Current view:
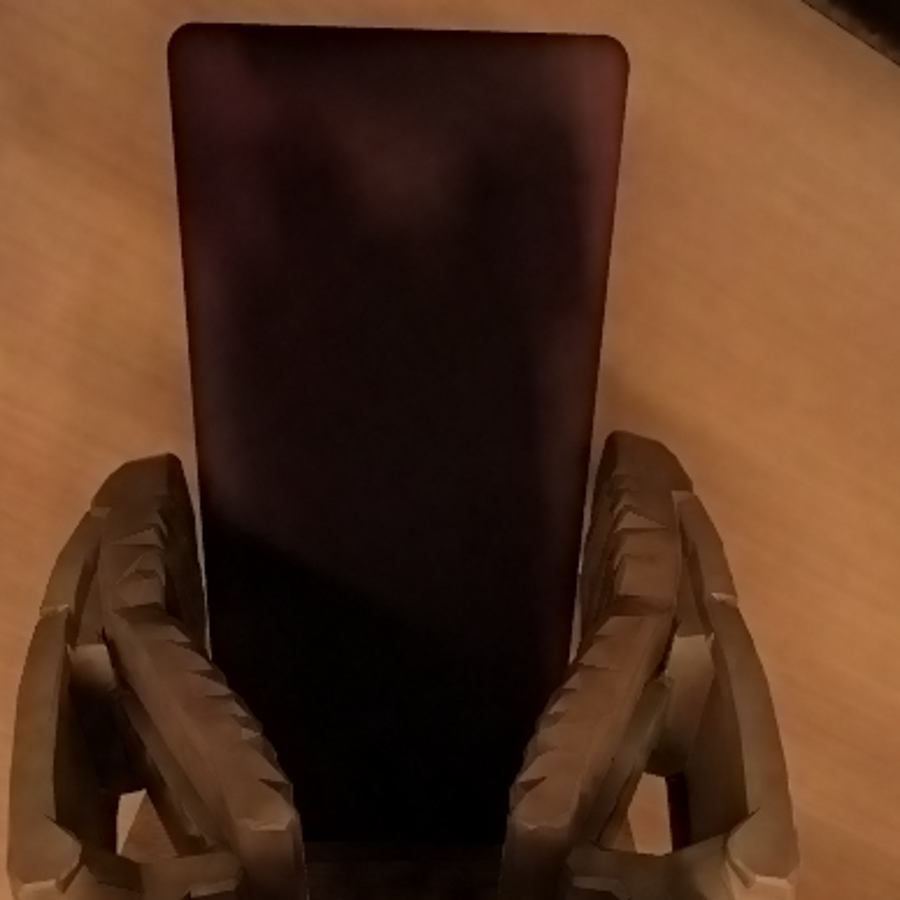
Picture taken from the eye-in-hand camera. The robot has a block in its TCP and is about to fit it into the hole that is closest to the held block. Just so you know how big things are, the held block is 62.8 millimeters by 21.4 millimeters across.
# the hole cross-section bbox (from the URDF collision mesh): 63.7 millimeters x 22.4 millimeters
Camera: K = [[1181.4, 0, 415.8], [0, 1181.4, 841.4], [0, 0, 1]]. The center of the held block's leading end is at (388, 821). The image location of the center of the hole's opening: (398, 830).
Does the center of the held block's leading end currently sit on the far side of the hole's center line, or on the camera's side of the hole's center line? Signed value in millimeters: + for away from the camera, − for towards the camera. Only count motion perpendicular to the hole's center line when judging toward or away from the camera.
-0.2
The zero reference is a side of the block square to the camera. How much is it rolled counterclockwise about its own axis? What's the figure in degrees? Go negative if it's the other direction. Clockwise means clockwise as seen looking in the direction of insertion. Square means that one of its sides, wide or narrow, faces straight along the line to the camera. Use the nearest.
0
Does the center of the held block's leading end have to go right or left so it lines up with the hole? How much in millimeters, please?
right, 1.9 mm
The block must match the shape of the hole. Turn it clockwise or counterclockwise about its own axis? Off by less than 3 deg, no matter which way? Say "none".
none
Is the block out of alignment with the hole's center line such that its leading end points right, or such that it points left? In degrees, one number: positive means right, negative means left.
-3
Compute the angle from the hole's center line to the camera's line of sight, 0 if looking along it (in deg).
58 deg
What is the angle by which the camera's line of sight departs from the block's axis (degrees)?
58 deg
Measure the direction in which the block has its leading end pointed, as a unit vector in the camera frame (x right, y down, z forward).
[-0.03, 0.84, 0.54]
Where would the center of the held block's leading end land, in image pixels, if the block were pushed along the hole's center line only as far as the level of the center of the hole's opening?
(388, 831)
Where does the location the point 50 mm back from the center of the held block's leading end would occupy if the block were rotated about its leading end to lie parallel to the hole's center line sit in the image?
(376, 578)
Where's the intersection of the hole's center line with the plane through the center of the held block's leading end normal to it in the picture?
(398, 820)
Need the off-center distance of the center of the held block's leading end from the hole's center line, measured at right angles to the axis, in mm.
1.9 mm
